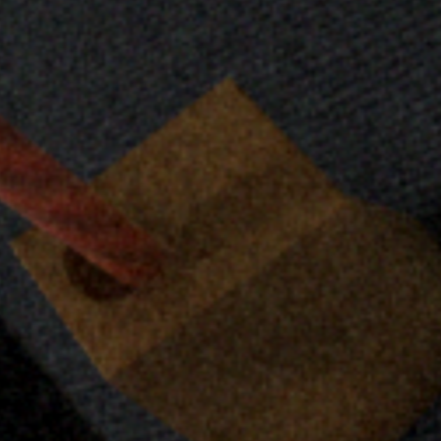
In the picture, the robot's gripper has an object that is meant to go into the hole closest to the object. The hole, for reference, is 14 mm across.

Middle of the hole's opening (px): (106, 258)
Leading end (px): (137, 259)
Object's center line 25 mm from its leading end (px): (91, 225)
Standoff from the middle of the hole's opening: 2.8 mm
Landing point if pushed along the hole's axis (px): (143, 264)
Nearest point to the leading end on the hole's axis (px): (101, 253)
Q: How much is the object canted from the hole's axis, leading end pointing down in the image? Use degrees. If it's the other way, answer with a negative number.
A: -6
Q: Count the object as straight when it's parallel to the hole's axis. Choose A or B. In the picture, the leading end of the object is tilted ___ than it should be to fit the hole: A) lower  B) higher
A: B
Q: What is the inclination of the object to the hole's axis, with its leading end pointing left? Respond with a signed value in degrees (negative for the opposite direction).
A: 1
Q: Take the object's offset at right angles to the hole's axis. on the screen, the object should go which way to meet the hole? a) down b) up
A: b
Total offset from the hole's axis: 5.9 mm
